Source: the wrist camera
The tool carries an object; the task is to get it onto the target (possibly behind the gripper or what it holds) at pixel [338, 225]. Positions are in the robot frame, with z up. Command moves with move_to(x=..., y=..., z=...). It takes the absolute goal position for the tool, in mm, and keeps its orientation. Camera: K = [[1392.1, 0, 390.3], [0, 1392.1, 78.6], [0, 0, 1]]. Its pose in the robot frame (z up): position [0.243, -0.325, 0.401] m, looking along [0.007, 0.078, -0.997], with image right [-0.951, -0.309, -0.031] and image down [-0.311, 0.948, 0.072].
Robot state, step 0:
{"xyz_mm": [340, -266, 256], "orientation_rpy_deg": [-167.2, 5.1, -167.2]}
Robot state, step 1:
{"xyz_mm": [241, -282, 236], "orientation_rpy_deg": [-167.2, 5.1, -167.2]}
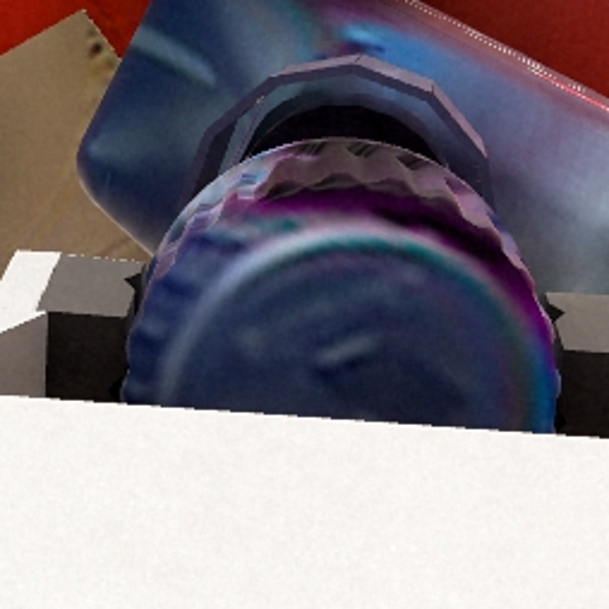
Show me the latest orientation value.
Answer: [-167.2, 5.1, -167.2]
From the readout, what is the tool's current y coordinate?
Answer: -282
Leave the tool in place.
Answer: move_to(x=241, y=-282, z=236)
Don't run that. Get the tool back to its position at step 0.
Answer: move_to(x=340, y=-266, z=256)
